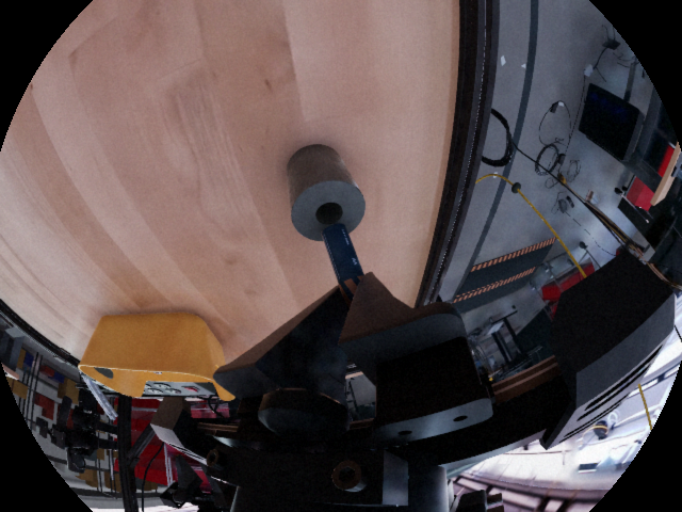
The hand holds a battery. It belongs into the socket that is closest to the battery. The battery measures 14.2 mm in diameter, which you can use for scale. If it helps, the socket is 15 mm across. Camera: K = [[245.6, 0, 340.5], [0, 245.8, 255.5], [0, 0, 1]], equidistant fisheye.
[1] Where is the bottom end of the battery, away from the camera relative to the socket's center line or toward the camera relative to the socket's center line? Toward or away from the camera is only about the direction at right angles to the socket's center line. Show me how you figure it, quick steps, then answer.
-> Leading end at [333, 229], socket at [329, 213]
Gap along the axis ≈ 4.2 mm
Pushed straight in, it lands at [331, 224]
Its miss has a component of 11.1 px away from the camera
Scale that way ≈ 1.39 px/mm
Offset = 11.1 / 1.39 = 8.0 mm
=> Away

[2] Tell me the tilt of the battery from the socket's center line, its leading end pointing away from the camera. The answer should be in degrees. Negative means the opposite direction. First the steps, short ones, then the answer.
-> If it were straight, the battery would be seen about 42° from end-on
It's seen about 67° from end-on
Its back end leans 67 - 42 = 25° away from the camera, so its leading end points toward the camera
=> -25

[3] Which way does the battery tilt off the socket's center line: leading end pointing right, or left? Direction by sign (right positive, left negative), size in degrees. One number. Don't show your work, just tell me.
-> -2
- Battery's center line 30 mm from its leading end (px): [351, 280]
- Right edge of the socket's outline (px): [342, 209]
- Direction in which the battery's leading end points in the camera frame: [-0.33, -0.90, 0.28]
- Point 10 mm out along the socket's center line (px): [333, 225]
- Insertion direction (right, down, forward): [-0.23, -0.71, 0.66]
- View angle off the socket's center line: 38°
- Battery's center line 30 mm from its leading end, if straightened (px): [346, 270]
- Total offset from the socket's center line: 8.0 mm
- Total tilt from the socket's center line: 25°
